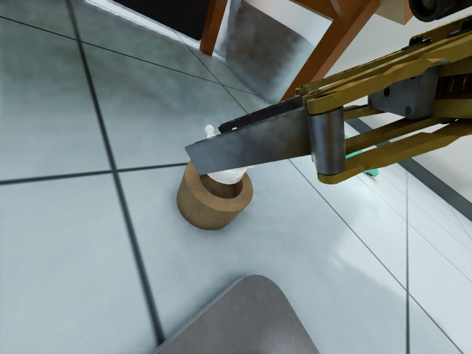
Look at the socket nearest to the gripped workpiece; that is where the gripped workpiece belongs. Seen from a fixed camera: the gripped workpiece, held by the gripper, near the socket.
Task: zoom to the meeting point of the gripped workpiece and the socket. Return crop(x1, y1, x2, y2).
crop(160, 130, 260, 230)
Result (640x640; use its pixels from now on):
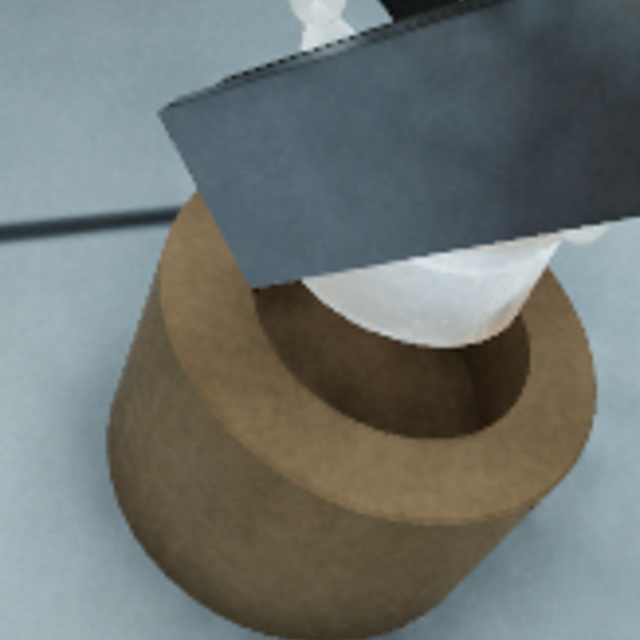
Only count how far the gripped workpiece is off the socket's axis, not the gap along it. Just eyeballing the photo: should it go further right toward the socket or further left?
It should go further right.
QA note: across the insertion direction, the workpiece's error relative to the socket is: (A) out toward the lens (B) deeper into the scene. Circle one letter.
B
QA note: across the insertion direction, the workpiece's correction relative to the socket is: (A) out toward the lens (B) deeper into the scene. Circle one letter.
A
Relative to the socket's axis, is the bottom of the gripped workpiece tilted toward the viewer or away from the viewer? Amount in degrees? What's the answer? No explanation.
4 deg toward
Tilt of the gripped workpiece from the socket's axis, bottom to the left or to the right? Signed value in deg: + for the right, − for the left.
5
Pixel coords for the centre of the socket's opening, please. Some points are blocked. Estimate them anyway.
x=399, y=310
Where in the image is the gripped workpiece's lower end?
x=403, y=248
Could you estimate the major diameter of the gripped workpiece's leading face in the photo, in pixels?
265
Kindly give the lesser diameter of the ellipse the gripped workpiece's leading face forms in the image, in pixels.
160
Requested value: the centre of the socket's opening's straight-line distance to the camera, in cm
14.5 cm
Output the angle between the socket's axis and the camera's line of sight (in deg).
46
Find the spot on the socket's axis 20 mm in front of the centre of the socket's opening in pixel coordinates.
x=453, y=222
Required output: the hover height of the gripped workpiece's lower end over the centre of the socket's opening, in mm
9.5
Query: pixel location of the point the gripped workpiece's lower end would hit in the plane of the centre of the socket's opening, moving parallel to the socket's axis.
x=380, y=288
